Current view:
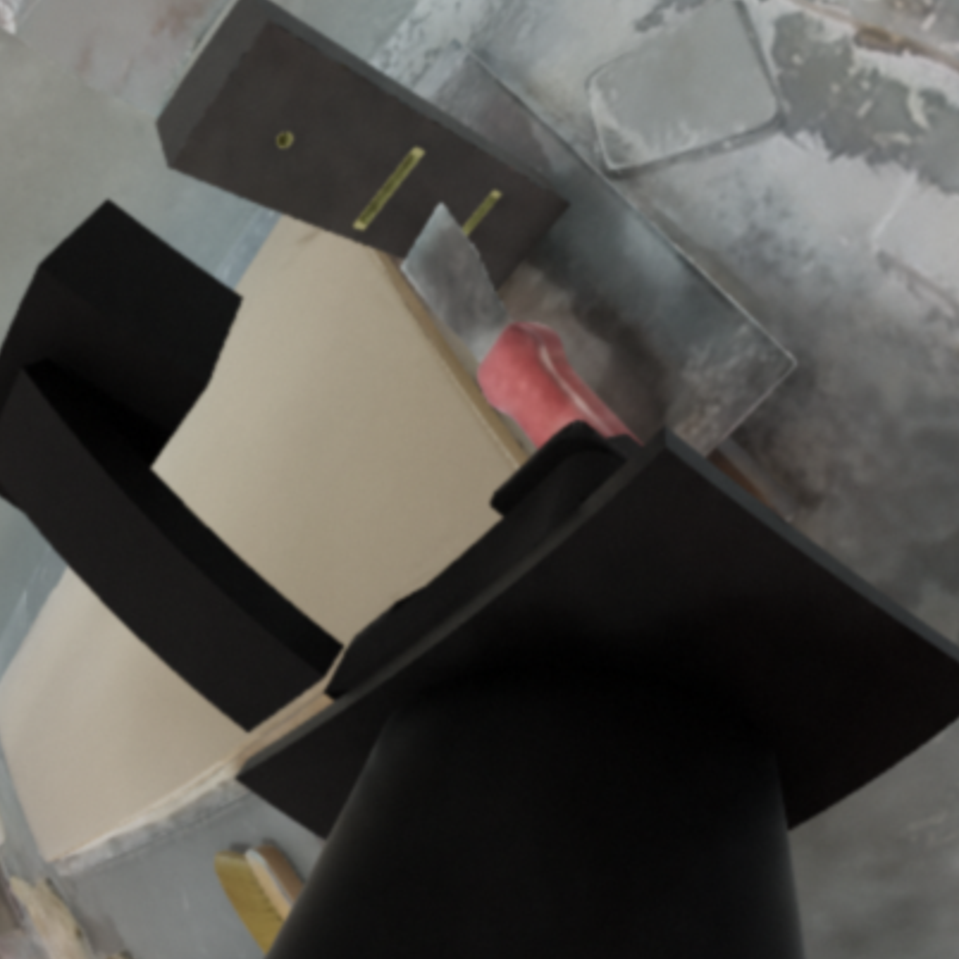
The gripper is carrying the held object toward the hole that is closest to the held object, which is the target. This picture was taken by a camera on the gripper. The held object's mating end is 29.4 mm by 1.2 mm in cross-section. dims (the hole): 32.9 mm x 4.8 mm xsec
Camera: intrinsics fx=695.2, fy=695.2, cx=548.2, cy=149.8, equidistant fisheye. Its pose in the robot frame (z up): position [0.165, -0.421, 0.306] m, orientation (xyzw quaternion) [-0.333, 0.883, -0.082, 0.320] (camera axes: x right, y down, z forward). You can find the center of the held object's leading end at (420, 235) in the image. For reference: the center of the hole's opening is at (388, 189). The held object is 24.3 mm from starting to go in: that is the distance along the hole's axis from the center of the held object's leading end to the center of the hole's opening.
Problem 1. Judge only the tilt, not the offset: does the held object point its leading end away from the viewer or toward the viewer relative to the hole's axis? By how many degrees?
Away, 2°
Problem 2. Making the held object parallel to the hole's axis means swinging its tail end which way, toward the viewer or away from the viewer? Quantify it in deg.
Away, 2°
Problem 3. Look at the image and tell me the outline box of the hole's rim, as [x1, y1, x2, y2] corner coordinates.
[357, 152, 419, 224]
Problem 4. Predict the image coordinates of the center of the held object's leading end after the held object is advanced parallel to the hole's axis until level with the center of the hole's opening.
(390, 194)
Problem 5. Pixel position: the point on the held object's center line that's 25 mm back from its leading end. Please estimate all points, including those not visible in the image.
(454, 281)
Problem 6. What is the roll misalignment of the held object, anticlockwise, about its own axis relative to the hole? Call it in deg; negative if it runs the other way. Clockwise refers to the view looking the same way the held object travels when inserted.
11
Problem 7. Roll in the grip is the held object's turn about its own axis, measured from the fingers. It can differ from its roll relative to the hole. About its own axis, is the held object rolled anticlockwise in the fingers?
Yes
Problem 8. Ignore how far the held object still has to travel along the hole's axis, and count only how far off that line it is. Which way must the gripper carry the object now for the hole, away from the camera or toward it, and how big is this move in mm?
Toward the camera, 3.0 mm.
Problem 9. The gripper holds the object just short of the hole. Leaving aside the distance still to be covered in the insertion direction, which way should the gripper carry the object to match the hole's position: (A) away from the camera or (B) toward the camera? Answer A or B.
B
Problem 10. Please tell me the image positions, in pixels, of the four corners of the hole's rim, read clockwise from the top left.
(411, 152), (419, 157), (366, 224), (357, 220)
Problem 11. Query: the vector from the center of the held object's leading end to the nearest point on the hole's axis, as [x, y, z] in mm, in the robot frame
[0.0, -1.5, 2.6]
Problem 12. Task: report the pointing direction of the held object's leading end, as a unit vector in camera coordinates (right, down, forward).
[-0.56, -0.52, 0.65]
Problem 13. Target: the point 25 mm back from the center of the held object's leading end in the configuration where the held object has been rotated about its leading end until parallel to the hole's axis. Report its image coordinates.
(455, 282)
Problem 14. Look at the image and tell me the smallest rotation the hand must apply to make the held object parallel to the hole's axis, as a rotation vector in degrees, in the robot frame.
[0, -2, 0]
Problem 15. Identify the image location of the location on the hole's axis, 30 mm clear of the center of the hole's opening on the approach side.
(425, 240)
